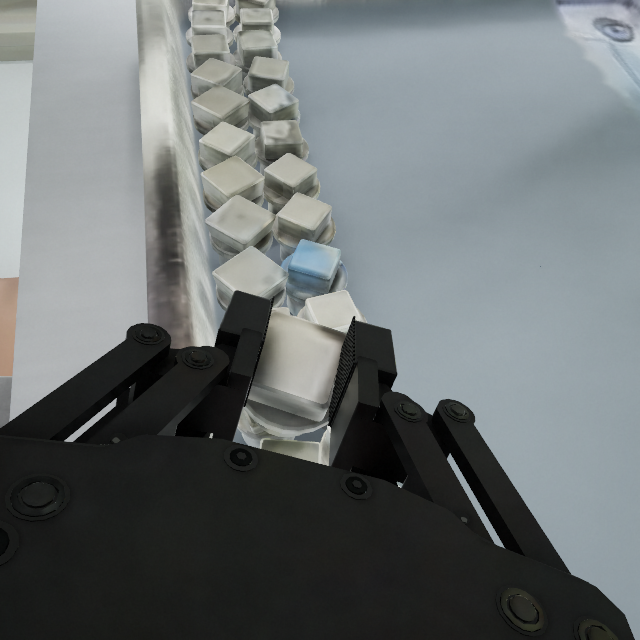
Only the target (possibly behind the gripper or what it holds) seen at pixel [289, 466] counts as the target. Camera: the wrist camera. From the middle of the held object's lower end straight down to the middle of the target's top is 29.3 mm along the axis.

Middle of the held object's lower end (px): (285, 401)
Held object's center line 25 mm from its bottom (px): (296, 362)
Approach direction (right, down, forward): [-0.08, 0.61, 0.79]
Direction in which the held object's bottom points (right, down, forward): [-0.15, 0.47, 0.87]
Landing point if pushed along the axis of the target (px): (281, 451)
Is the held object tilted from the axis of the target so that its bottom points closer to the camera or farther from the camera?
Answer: Farther
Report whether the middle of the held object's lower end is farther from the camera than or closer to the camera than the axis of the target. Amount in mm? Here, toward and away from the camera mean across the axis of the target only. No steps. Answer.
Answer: Farther, 5 mm
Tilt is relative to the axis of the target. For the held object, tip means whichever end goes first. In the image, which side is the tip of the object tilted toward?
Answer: Left
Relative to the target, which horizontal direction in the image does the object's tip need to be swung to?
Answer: Right
